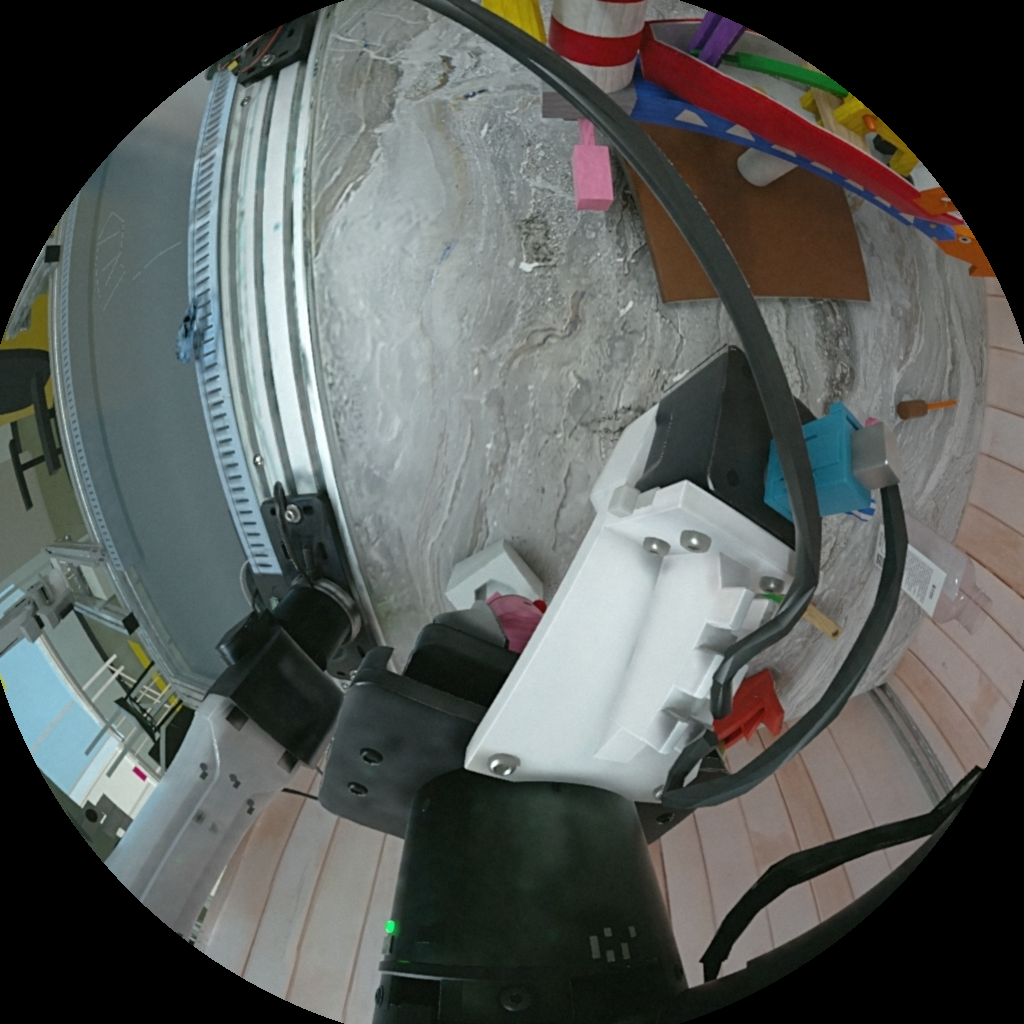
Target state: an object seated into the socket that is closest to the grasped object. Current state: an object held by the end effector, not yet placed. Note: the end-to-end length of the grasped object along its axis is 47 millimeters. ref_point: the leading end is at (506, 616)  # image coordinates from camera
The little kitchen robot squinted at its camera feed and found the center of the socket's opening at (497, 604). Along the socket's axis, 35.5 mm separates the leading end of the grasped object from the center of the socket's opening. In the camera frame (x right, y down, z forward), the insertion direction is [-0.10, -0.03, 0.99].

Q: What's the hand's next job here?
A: Move the object 3.4 mm to the left and 2.6 mm further from the camera. Then push it straight in.
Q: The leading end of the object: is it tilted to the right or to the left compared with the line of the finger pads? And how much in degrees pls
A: 0°
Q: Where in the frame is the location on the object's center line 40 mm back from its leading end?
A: (517, 642)
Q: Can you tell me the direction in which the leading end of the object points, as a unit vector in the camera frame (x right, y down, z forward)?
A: [-0.13, -0.02, 0.99]
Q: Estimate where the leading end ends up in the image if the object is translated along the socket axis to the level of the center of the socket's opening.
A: (502, 599)
